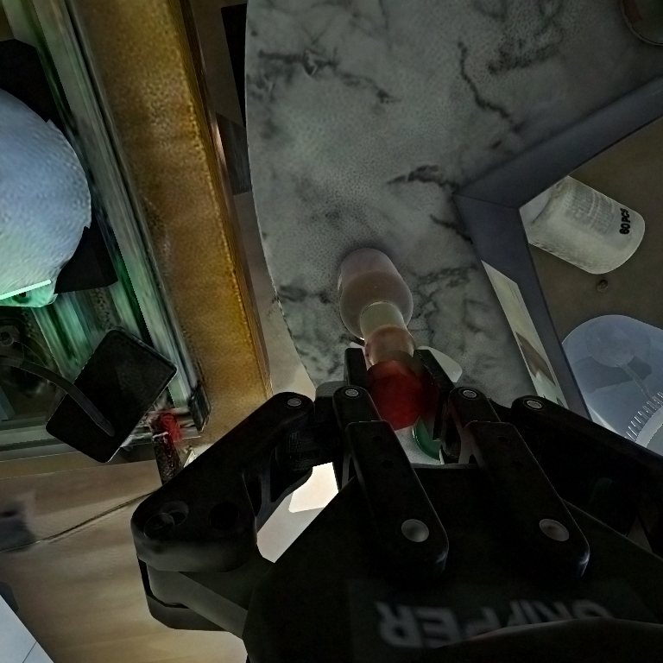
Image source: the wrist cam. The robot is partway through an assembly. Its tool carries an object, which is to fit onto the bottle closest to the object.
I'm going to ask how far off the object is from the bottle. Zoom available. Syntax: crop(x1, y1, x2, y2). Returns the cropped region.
crop(320, 330, 430, 440)
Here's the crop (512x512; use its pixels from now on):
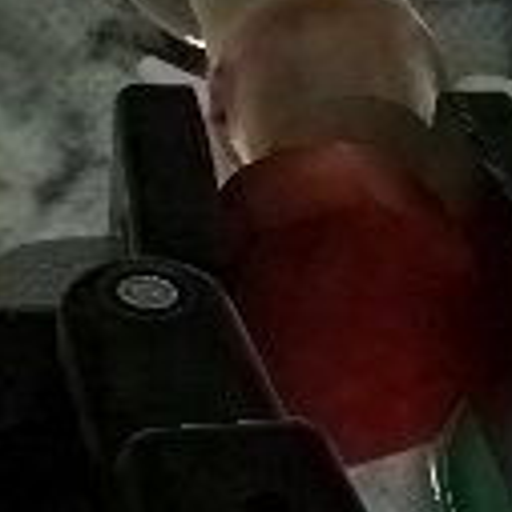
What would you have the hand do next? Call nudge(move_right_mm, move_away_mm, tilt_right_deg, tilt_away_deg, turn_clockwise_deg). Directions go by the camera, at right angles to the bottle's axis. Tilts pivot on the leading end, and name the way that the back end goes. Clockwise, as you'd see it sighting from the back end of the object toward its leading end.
nudge(5.7, 2.3, -4, 5, 0)
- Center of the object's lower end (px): (318, 267)
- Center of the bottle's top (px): (354, 177)
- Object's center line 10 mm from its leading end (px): (338, 317)
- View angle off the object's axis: 27 degrees
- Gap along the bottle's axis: 18.4 mm
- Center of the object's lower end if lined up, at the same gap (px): (385, 272)
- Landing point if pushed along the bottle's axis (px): (293, 173)
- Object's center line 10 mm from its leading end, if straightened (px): (333, 328)
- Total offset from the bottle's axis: 6.1 mm
